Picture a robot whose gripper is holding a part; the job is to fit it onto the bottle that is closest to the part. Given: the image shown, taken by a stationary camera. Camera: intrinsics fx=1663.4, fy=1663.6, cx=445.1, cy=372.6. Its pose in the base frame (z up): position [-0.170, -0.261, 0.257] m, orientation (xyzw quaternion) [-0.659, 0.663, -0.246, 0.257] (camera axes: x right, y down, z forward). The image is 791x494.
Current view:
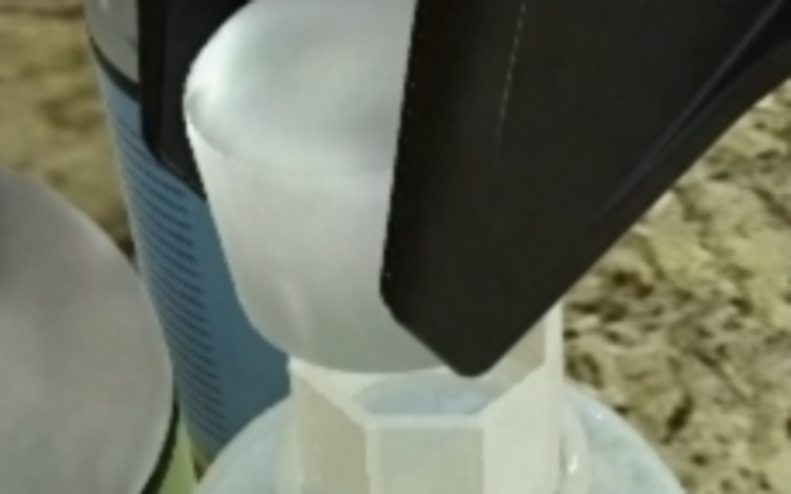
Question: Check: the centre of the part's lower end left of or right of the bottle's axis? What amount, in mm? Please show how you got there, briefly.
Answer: Lower end at (412, 250), bottle at (427, 326)
Gap along the axis ≈ 4.4 mm
Pushed straight on, it lands at (413, 288)
Its miss has a component of 11.9 px left
Scale that way ≈ 12.2 px/mm
Offset = 11.9 / 12.2 = 1.0 mm
Answer: left, 1.0 mm

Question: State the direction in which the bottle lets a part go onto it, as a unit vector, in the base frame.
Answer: [0.00, 0.00, -1.00]

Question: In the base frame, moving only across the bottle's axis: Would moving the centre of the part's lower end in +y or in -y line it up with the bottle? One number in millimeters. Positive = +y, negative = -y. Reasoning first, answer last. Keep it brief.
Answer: Move right ≈ 1.0 mm, along [0.04, -1.00, 0.00]
Move away from the camera ≈ -4.3 mm, along [1.00, 0.04, 0.00]
y: 1.0 × -1.0 + -4.3 × 0.04 = -1.2 mm
Answer: -1.2

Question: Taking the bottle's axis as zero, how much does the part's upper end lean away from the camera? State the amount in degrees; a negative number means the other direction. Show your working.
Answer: If it were straight, the part would be seen about 46° from end-on
It's seen about 51° from end-on
Its upper end leans 51 - 46 = 5° away from the camera, so its lower end points towards the camera
Answer: +5

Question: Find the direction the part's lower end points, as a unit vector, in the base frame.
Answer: [-0.07, -0.15, -0.99]

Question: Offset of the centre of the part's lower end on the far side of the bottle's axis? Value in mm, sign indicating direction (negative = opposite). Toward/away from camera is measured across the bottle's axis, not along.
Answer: +4.3

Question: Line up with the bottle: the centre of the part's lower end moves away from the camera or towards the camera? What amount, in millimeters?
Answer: towards, 4.3 mm

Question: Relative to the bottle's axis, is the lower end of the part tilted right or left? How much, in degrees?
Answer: right, 8°

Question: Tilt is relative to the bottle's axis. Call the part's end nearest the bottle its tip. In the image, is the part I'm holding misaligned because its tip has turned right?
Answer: Yes

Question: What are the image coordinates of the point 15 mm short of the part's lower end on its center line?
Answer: (376, 97)

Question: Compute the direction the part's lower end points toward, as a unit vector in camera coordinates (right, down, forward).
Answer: [0.16, 0.71, 0.69]

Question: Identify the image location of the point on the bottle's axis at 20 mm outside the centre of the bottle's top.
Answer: (420, 135)

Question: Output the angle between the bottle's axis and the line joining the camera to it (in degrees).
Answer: 43°

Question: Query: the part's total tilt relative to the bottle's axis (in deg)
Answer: 9°
